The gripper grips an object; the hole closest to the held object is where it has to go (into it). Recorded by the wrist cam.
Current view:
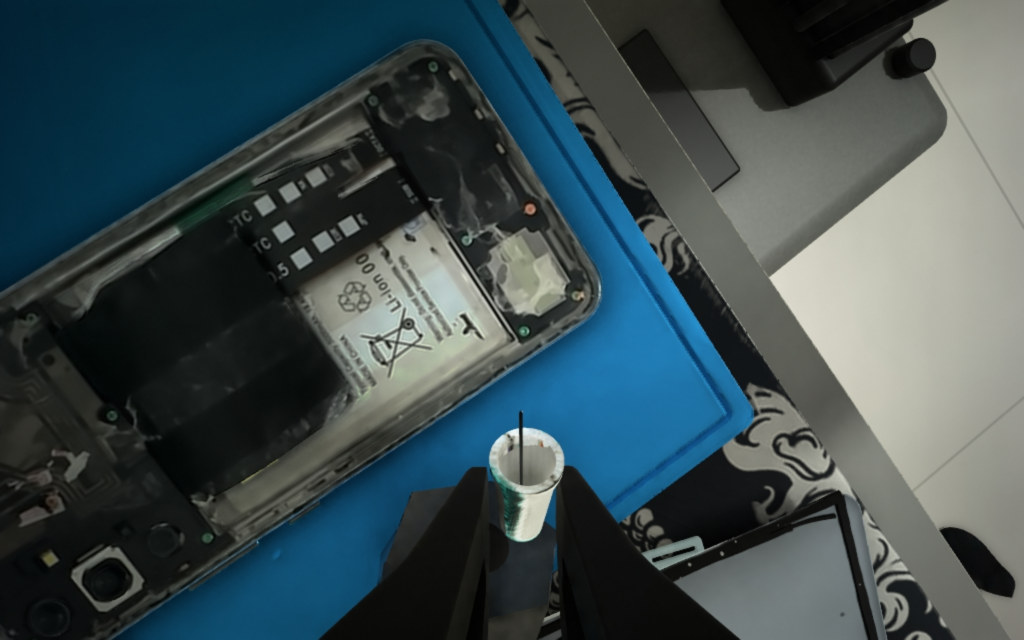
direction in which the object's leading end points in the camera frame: [-0.02, 0.69, 0.72]
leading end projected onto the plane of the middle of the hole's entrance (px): x=513, y=549
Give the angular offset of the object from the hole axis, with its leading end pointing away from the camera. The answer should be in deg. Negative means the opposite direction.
17
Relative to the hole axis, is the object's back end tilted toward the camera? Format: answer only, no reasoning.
yes
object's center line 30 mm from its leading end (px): x=528, y=428
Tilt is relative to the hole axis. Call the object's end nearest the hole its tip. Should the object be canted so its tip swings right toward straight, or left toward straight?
Left
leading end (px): x=521, y=523
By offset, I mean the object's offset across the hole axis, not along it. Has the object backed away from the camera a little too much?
Yes
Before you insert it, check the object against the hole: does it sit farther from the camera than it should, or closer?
Farther
